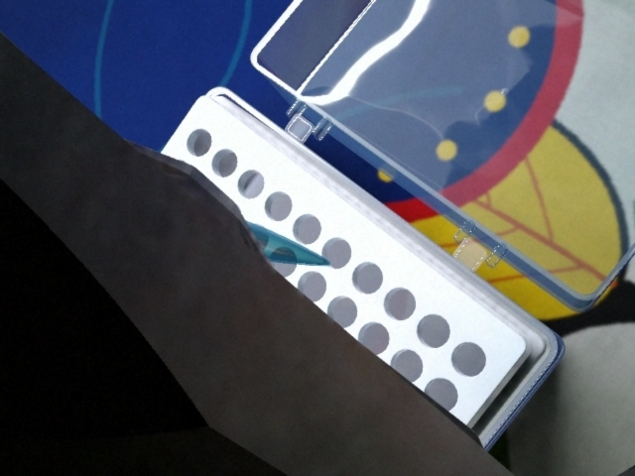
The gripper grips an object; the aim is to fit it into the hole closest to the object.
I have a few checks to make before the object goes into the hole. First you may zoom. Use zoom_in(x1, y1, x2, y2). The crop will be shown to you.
zoom_in(260, 200, 380, 320)
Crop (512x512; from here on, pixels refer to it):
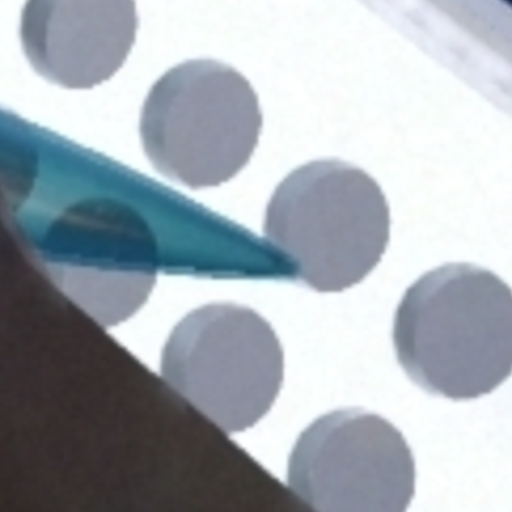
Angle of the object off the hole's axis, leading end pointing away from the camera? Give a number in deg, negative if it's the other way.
0
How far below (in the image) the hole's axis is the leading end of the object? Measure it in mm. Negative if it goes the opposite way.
+3
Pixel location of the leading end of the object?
(290, 269)
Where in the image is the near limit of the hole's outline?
(386, 245)
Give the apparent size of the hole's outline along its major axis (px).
133
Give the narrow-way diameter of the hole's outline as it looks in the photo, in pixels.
123
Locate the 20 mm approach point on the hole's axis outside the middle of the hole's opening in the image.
(195, 180)
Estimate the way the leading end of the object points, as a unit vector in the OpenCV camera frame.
[0.37, 0.13, 0.92]
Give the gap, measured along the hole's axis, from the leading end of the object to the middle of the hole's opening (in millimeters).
2
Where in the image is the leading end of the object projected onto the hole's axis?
(312, 221)
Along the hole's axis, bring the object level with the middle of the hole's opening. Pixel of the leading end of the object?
(304, 273)
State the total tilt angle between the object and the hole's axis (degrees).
0
